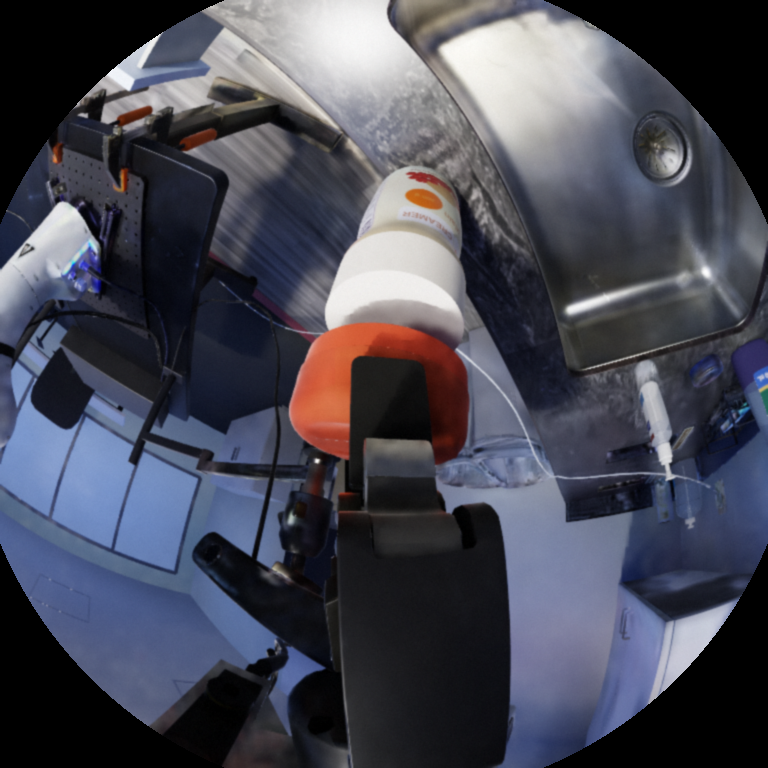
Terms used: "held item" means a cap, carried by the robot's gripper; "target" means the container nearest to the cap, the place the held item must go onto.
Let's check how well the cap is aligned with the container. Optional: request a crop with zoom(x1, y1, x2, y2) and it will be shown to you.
zoom(200, 170, 500, 470)
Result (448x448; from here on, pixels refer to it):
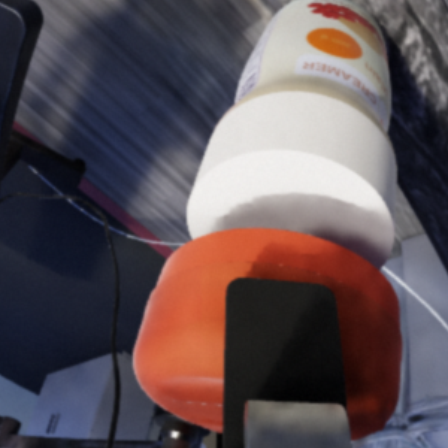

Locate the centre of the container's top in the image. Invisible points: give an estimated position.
(288, 237)

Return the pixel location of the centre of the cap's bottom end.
(278, 307)

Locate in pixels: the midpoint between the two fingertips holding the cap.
(257, 336)

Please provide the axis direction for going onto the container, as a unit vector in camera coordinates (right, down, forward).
[0.15, -0.83, 0.54]

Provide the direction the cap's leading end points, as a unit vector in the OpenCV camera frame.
[0.15, -0.86, 0.48]

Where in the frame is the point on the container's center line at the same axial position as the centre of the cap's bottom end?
(278, 288)

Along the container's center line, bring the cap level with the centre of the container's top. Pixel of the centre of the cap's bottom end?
(287, 256)

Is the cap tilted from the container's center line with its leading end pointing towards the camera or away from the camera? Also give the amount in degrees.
Towards, 4 degrees

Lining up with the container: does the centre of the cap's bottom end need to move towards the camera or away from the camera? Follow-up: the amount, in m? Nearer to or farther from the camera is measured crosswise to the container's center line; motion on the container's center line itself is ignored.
Towards, 0.0093 m

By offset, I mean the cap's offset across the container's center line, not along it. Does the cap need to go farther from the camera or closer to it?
Closer to the camera, by 9.3 mm.
